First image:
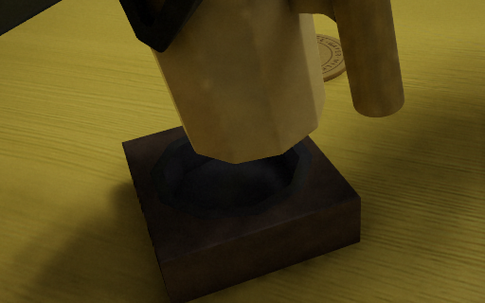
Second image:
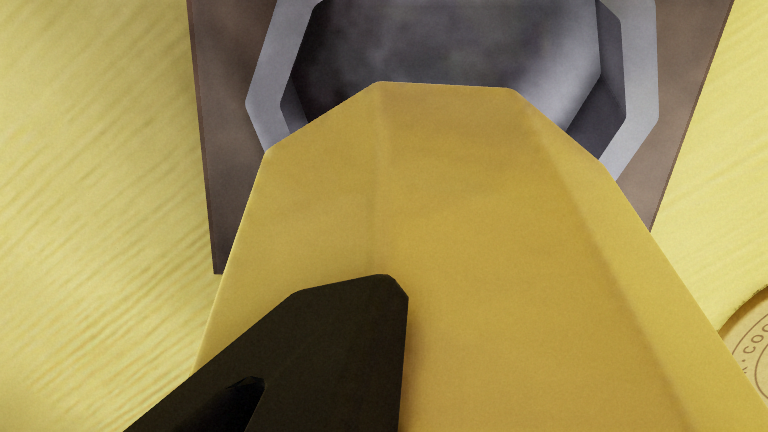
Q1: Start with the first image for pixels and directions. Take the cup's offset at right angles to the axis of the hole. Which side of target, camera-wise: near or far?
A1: Near.

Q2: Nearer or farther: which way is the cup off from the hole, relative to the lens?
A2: Nearer

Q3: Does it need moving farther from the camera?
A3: Yes.

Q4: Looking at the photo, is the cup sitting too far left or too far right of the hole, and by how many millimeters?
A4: Too far right, 17 mm

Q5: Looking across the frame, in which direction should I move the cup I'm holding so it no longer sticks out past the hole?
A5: To the left.

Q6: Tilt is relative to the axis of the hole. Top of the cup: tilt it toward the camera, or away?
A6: Away

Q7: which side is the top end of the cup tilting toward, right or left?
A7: left

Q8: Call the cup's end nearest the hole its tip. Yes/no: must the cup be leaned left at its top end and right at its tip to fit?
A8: no

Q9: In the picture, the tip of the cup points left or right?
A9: right
